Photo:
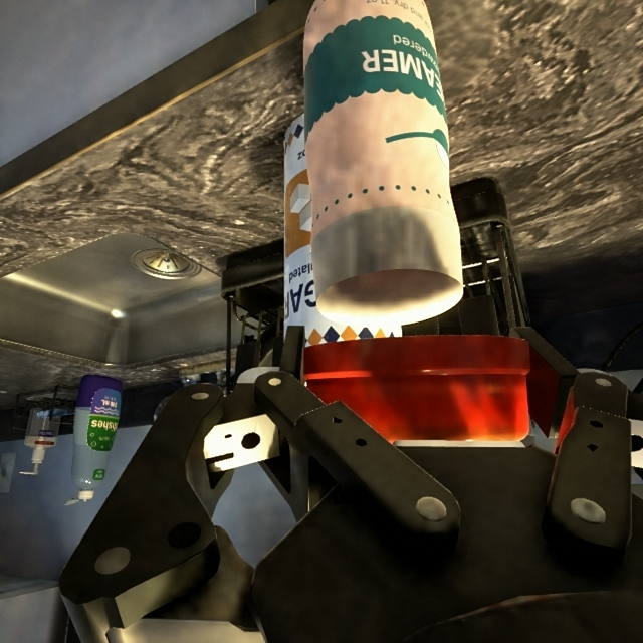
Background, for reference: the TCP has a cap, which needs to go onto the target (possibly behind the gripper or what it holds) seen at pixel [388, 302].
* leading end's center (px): [409, 347]
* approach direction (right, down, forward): [-0.03, -0.94, 0.34]
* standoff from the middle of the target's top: 28.3 mm
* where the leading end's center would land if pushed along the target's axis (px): [402, 275]
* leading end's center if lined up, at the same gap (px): [393, 366]
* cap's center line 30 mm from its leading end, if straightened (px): [418, 435]
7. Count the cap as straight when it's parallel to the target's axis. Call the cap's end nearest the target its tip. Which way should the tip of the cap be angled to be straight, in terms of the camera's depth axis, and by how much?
Away from the camera, 10.2°
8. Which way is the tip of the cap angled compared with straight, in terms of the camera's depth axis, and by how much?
Toward the camera, 10.2°
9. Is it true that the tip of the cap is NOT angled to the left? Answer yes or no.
yes
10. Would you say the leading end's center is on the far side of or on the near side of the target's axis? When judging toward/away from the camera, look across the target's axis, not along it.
near side
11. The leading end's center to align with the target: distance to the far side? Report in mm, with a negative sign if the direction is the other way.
26.0
